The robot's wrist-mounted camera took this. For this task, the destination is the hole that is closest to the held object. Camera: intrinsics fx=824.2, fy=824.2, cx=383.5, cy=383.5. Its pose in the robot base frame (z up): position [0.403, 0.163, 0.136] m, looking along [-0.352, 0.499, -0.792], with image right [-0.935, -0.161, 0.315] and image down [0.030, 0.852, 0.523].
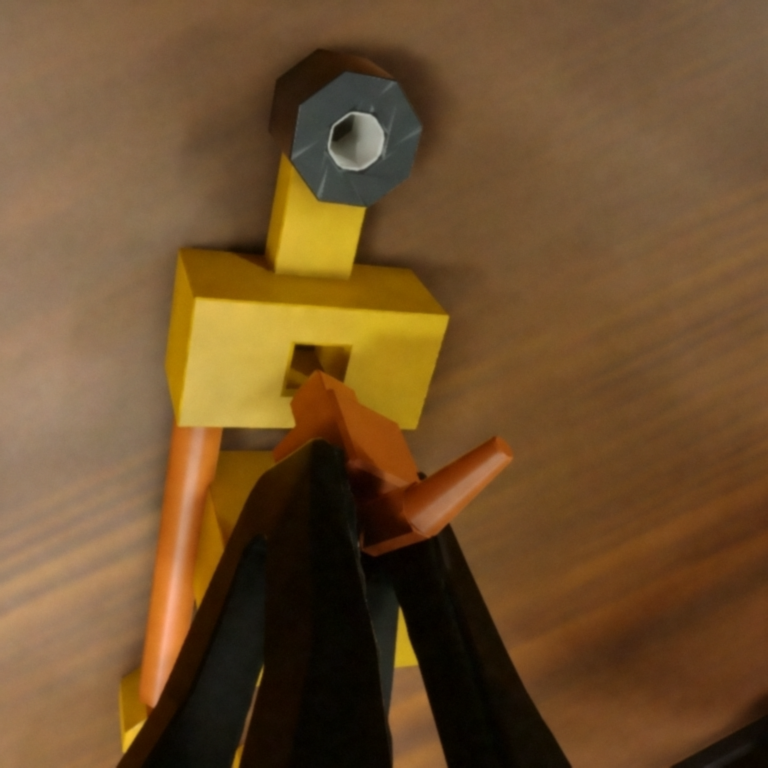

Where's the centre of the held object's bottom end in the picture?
(318, 386)
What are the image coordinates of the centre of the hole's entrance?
(316, 370)
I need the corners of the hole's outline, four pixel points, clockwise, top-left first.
(294, 344), (348, 347), (337, 395), (284, 393)
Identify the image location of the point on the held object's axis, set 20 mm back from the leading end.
(344, 466)
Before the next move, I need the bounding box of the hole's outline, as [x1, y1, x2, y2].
[284, 344, 348, 395]
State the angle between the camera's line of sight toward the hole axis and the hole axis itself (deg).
34.6
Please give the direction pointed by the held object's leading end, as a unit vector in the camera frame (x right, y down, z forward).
[-0.26, -0.60, 0.76]
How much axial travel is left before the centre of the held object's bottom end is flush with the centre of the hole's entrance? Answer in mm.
2.4 mm
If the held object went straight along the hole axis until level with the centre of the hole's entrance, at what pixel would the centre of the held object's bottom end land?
(315, 379)
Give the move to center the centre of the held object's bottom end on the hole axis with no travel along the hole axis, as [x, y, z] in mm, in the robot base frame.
[0.0, -1.7, 0.0]
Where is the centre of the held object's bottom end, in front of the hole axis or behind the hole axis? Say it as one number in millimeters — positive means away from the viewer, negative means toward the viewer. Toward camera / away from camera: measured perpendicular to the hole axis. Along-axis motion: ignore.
1.5
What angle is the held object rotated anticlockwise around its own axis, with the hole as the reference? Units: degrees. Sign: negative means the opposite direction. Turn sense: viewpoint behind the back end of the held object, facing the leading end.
-26.5
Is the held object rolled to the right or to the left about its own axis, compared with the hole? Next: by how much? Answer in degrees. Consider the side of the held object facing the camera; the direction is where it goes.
26.5 degrees right
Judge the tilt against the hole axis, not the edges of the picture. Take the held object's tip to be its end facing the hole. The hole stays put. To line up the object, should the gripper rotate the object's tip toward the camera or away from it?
Rotate the tip 3.1° away from the camera.
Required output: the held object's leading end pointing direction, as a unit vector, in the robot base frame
[-0.04, -0.09, -1.00]
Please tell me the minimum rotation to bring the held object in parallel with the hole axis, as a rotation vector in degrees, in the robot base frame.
[5, -3, 0]
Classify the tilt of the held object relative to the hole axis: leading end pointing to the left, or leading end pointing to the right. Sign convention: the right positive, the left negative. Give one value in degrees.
4.6
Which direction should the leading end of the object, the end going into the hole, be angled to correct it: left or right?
left
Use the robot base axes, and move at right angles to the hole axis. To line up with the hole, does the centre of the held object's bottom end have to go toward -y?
Yes
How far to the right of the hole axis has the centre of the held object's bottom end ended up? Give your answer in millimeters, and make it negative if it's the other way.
-0.9
